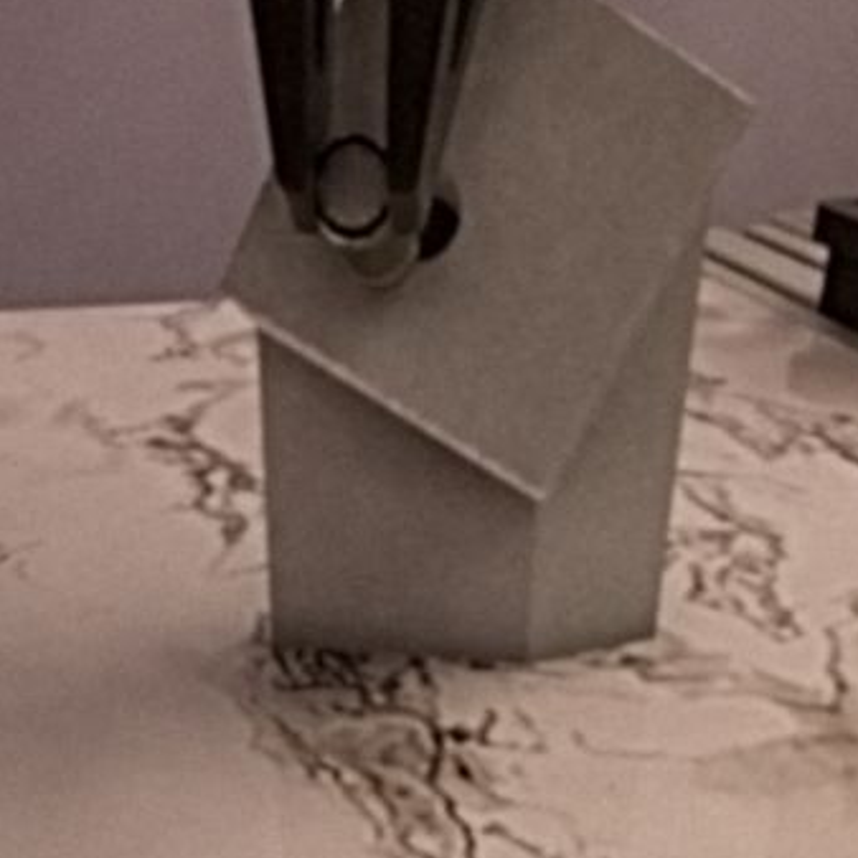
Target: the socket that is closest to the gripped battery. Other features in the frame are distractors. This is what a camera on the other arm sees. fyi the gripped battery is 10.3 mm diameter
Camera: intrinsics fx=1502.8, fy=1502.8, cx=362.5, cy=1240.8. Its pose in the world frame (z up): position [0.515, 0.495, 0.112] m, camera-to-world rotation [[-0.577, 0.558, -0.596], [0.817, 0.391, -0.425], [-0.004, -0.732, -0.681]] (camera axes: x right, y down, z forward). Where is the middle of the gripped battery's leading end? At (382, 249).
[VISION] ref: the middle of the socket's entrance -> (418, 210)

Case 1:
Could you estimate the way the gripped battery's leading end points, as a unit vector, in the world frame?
[-0.83, -0.47, -0.30]

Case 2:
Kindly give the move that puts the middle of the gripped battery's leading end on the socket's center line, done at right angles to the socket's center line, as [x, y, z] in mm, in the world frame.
[-3.7, 3.3, 4.6]

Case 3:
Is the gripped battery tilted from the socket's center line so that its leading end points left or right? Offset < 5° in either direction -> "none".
none

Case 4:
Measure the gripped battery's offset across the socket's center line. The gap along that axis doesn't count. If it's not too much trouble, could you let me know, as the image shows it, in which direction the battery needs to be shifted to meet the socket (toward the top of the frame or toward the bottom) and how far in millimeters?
Toward the top of the frame, 5 mm

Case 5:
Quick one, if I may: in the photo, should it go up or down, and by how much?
Up, 5 mm
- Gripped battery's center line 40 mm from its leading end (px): (354, 190)
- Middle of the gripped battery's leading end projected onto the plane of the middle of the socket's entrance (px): (383, 251)
